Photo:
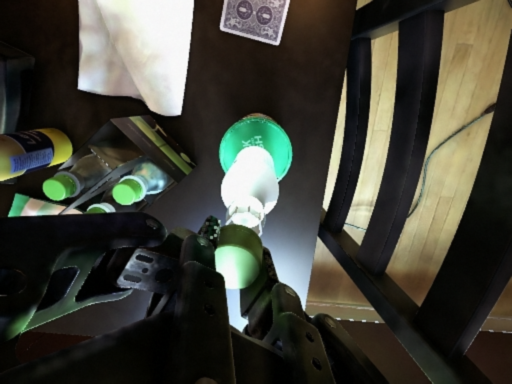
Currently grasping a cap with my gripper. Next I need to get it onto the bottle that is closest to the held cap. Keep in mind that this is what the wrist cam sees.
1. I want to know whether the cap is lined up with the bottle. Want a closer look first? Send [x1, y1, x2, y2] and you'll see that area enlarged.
[170, 170, 280, 280]
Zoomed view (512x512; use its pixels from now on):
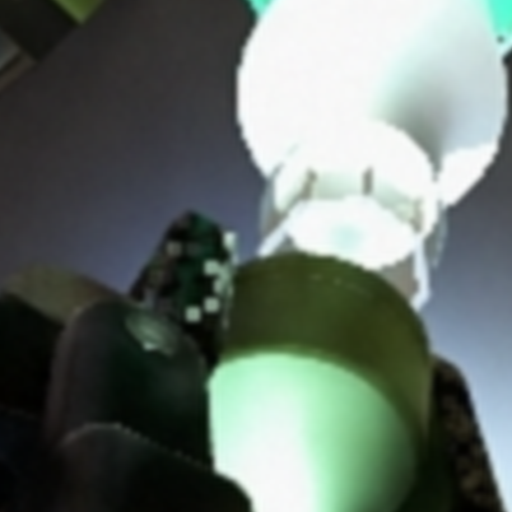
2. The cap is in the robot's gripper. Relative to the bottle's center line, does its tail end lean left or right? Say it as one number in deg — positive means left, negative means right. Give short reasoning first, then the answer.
Leading end at (307, 357)
10 mm back along its center line: (295, 417)
If it were straight, that would be at (297, 410)
The difference has a component of 0.6 px left
At about 9.77 px/mm, that's 0.6 / 9.77 = 0.1 mm
Its tail end leans asin(0.1 / 10) = 1° that way, so its leading end points right
So: 1
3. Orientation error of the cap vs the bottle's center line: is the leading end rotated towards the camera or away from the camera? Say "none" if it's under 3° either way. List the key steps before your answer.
If it were straight, the cap would be seen about 32° from end-on
It's seen about 37° from end-on
Its tail end leans 37 - 32 = 5° away from the camera, so its leading end points towards the camera
So: towards
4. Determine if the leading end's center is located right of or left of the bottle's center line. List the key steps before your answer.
Leading end at (307, 357), bottle at (344, 274)
Gap along the axis ≈ 20.5 mm
Pushed straight on, it lands at (324, 270)
Its miss has a component of 20.0 px left
Scale that way ≈ 7.91 px/mm
Offset = 20.0 / 7.91 = 2.5 mm
So: left
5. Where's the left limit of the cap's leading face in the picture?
(183, 336)
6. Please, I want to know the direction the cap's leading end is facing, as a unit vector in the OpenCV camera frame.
[0.05, -0.42, 0.91]
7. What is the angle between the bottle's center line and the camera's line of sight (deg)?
28
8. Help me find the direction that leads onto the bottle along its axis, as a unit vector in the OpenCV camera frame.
[0.03, -0.33, 0.94]
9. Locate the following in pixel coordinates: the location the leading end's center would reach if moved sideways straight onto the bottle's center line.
(330, 361)
